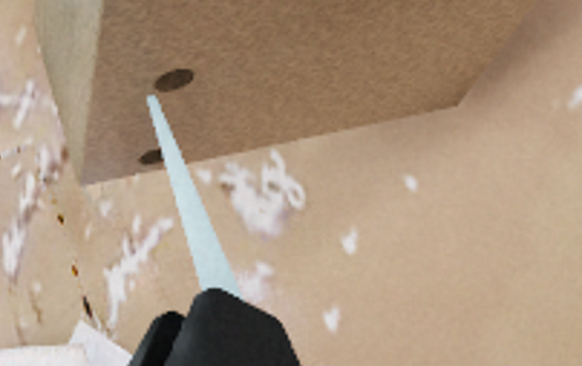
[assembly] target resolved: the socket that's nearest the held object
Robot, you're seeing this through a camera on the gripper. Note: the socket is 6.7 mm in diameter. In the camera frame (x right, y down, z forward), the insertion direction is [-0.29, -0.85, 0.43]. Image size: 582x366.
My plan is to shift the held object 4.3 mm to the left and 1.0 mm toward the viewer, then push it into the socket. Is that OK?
No. That move goes the wrong way. Swing the held object's tail end 5 degrees toward the viewer, pivoting on its leading end. Move the held object 4.3 mm to the right and 1.0 mm toward the viewer. Then guide it straight in.

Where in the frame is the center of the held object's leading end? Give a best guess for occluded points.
(151,97)

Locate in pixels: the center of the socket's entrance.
(174,80)

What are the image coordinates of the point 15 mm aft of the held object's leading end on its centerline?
(181,182)

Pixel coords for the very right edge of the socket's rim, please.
(194,73)

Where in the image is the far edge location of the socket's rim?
(177,89)

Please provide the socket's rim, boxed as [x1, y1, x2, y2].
[153, 68, 194, 91]

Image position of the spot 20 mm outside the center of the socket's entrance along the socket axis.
(212,192)

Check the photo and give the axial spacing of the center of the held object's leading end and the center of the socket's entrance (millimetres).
1.1

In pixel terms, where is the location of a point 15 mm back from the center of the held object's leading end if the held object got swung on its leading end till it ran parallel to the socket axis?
(178,180)

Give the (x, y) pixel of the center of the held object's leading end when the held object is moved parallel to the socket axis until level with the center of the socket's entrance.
(149,91)
